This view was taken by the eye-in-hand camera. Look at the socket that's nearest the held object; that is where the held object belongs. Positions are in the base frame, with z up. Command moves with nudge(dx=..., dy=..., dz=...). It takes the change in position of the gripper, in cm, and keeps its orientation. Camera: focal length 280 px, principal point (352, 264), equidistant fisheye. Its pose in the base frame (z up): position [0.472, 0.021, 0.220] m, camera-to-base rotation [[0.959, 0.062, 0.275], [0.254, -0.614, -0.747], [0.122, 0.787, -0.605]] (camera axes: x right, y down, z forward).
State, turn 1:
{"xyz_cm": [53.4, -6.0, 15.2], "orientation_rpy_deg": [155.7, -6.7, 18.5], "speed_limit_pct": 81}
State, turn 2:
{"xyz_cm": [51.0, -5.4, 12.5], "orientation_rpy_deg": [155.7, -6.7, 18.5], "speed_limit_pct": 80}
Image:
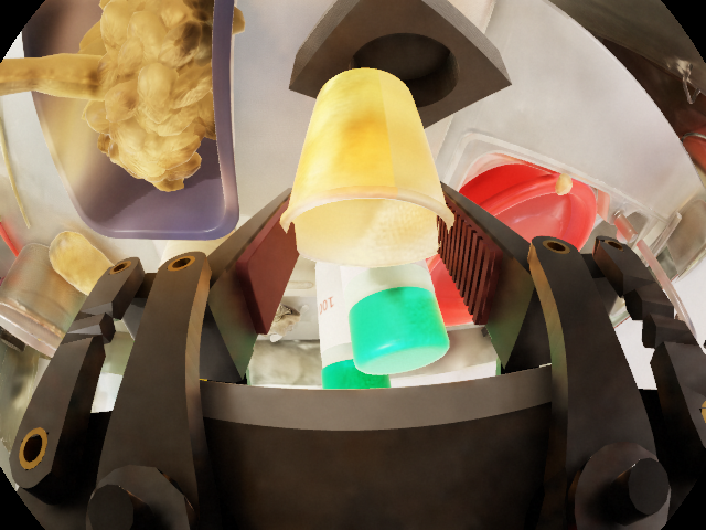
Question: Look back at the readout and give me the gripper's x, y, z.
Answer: [51.0, -5.4, 12.5]
